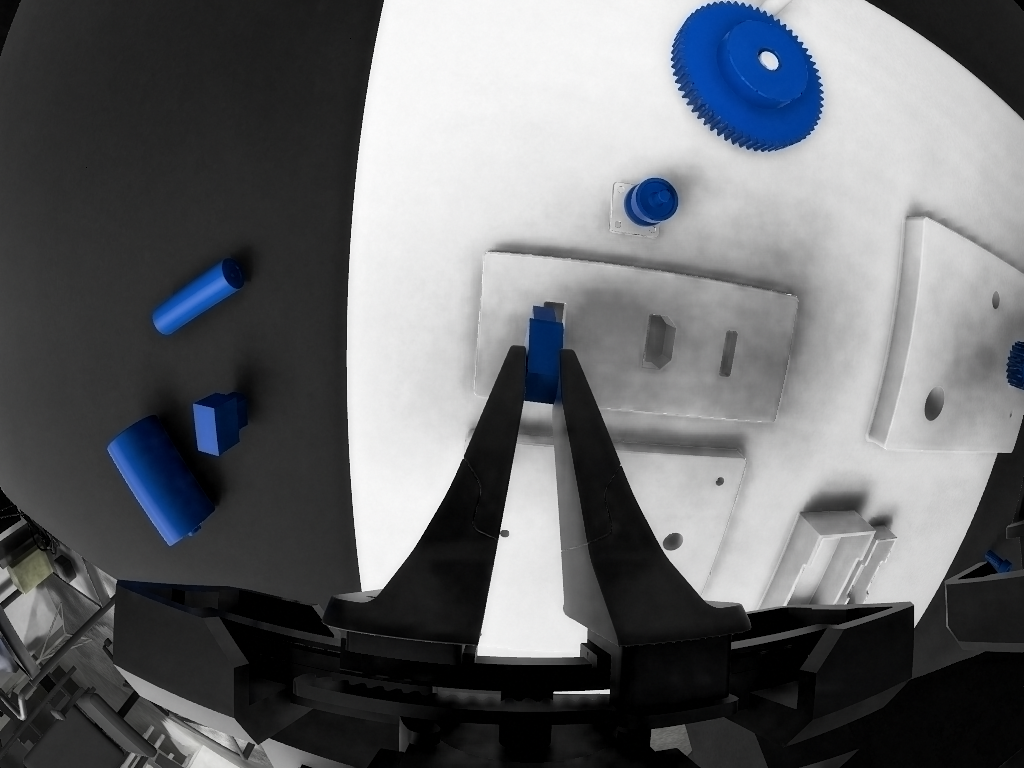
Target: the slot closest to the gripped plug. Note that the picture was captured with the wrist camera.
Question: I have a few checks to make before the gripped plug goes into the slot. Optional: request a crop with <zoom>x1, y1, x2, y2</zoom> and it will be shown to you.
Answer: <zoom>450, 290, 630, 470</zoom>
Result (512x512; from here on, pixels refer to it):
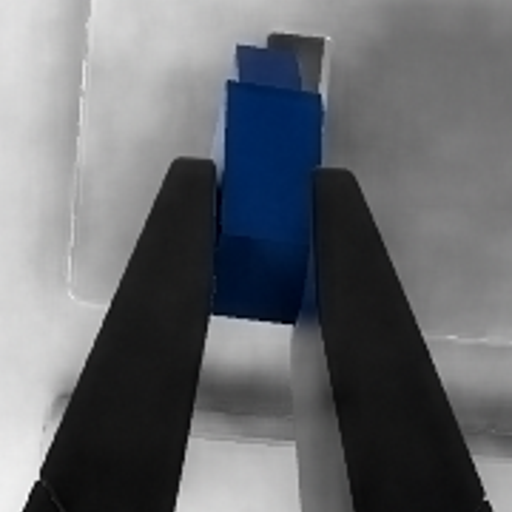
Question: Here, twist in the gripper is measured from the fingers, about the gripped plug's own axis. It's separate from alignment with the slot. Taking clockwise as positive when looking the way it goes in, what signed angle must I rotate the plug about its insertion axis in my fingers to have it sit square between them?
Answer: -5.7°
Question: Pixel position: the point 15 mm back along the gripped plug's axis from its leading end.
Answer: [255, 206]
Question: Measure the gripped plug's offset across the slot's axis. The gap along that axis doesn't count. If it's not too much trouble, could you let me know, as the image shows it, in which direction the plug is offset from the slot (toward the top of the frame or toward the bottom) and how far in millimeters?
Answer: Toward the top of the frame, 1.4 mm
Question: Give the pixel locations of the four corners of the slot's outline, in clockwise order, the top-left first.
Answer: [268, 31], [333, 38], [314, 201], [251, 195]
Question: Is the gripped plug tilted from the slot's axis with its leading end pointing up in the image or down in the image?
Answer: Up
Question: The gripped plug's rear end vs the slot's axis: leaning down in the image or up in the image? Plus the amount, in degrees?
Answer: 24.9° down
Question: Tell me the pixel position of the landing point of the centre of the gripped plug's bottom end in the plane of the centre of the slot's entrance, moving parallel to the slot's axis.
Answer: [248, 105]
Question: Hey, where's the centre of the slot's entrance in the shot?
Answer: [292, 117]
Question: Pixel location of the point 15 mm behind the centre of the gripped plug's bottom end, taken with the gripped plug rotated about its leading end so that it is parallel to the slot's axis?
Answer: [254, 144]
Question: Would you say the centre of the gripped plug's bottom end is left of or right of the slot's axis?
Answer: Left
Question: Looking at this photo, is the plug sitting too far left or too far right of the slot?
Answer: It's sitting too far left.
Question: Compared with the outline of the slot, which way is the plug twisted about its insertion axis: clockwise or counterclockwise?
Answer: It's twisted clockwise.
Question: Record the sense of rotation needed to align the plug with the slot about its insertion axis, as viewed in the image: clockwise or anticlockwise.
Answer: anticlockwise
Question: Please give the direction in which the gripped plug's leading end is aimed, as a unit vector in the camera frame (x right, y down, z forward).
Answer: [0.02, -0.64, 0.77]
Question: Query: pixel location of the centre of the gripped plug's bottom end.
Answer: [250, 121]
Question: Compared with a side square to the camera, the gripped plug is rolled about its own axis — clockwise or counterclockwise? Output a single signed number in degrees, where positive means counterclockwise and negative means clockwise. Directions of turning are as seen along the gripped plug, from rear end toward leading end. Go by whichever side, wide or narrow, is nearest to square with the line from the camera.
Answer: -13.4
